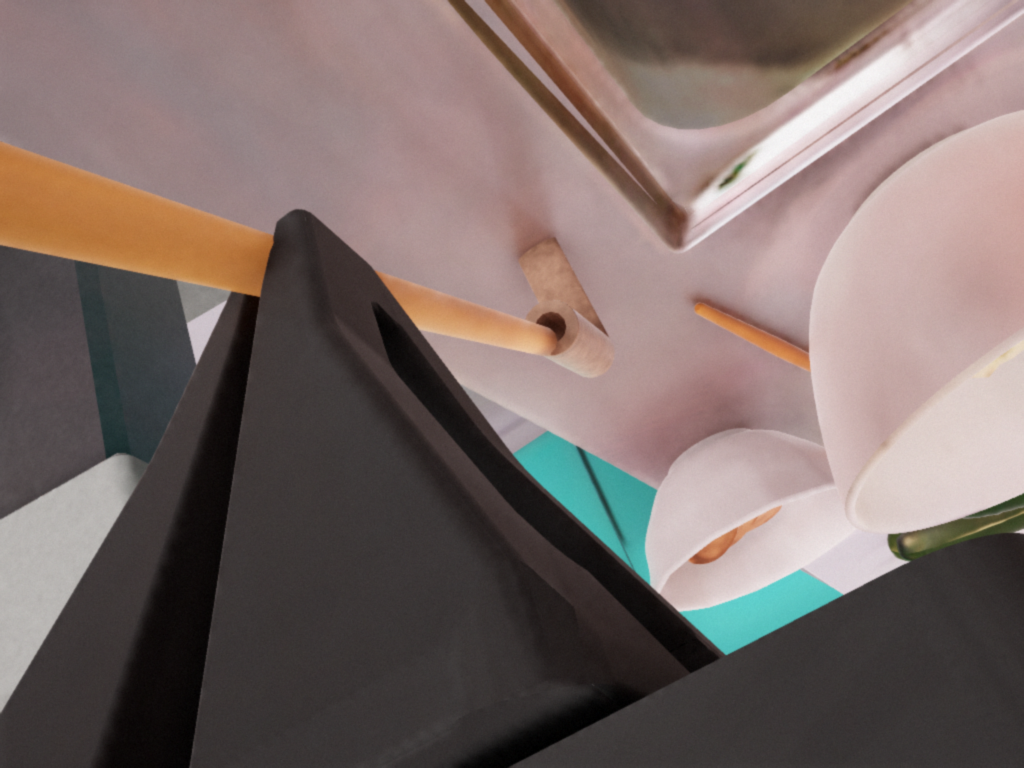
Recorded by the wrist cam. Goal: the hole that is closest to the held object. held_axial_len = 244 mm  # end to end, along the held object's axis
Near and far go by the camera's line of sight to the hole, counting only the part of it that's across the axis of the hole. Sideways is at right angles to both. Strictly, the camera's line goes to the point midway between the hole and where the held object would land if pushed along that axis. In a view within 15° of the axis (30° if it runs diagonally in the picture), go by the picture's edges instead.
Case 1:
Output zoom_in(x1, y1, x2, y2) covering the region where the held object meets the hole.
zoom_in(490, 300, 600, 410)
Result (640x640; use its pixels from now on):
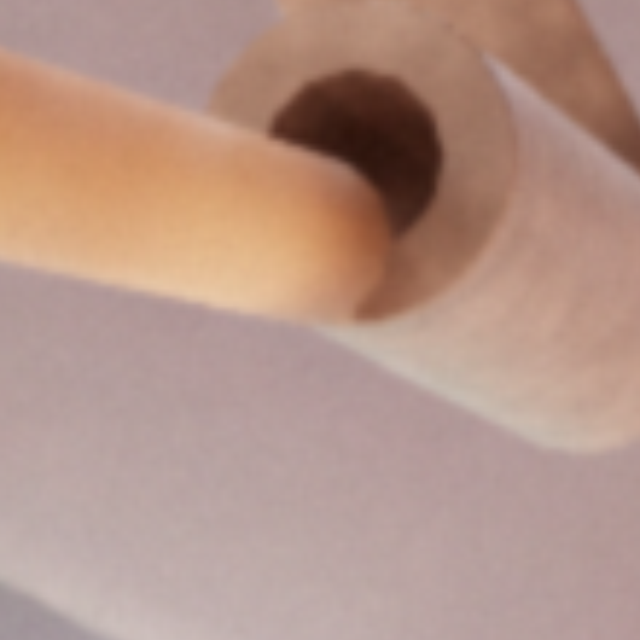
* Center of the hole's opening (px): [352, 161]
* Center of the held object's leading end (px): [313, 241]
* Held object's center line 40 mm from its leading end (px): [36, 166]
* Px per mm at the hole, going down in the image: 23.9
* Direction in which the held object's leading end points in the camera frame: [0.27, 0.02, 0.96]
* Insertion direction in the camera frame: [0.29, 0.10, 0.95]
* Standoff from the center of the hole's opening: 1.3 mm
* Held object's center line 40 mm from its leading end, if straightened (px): [18, 72]
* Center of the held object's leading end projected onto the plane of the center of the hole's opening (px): [321, 245]
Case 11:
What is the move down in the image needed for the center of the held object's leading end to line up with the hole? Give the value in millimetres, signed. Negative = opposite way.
-3.7
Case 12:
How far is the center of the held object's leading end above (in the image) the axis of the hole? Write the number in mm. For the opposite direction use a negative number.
-3.7
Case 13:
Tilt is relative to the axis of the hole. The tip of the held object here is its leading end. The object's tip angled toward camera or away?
away
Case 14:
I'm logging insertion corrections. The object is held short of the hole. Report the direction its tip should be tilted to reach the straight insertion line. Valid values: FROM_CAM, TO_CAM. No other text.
TO_CAM
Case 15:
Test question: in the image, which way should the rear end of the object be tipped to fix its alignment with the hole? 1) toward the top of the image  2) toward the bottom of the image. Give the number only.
1
